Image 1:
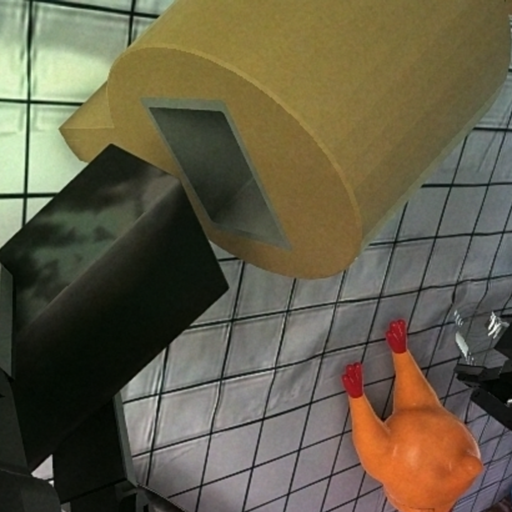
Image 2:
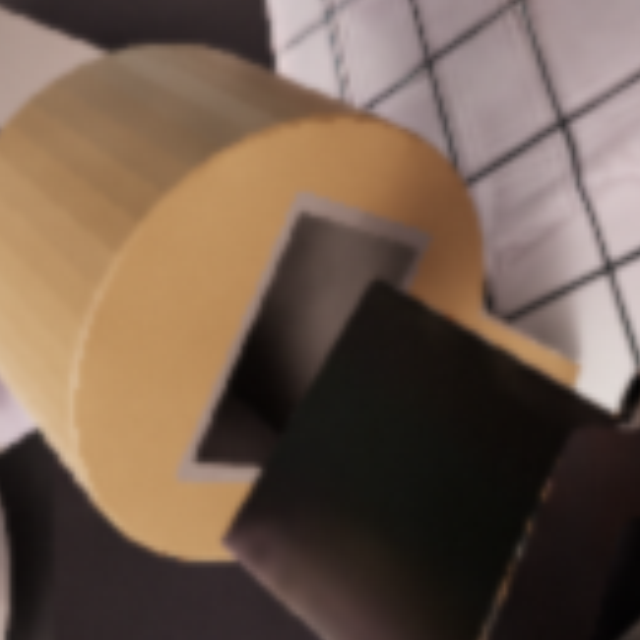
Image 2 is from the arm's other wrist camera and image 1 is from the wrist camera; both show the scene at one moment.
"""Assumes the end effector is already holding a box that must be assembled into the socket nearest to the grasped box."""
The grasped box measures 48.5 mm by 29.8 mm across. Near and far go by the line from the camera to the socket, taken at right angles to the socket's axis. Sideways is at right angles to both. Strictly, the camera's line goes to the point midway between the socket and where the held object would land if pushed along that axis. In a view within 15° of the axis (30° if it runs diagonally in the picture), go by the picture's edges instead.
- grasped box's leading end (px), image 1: (174, 217)
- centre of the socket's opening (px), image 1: (216, 175)
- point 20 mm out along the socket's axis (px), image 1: (172, 221)
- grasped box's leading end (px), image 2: (348, 422)
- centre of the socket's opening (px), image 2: (311, 349)
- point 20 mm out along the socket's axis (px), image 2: (375, 398)
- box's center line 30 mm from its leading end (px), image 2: (480, 516)
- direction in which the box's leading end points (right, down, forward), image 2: [-0.72, -0.36, 0.59]
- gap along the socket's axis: 21.2 mm
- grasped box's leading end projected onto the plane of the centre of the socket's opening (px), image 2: (280, 368)
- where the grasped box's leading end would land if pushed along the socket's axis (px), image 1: (223, 165)

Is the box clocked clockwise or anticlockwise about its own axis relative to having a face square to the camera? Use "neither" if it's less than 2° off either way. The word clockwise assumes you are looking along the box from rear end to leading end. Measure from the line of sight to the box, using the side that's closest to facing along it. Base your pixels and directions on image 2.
anticlockwise

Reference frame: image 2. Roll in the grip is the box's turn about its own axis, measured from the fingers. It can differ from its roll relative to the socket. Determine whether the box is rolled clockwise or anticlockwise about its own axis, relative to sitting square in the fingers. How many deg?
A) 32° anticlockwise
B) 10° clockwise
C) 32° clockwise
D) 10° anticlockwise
B

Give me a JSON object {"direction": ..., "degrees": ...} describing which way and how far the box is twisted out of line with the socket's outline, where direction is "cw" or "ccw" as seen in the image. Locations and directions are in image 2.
{"direction": "cw", "degrees": 10}

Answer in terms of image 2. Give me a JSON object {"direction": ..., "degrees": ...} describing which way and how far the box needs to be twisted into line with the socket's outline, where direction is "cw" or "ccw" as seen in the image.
{"direction": "ccw", "degrees": 10}

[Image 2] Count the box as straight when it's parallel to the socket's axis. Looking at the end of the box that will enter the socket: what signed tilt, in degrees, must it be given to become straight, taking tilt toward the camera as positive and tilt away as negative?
-5°

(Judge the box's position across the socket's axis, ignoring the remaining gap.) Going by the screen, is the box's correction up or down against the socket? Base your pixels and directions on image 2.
The correction is up on the screen.

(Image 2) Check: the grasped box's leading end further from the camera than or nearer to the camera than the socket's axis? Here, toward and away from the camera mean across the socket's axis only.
nearer

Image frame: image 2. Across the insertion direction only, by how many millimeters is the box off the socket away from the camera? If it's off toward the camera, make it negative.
-3.1 mm

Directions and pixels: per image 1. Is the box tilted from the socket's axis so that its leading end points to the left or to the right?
right

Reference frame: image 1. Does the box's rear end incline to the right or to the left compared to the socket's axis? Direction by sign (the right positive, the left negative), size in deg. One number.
-3
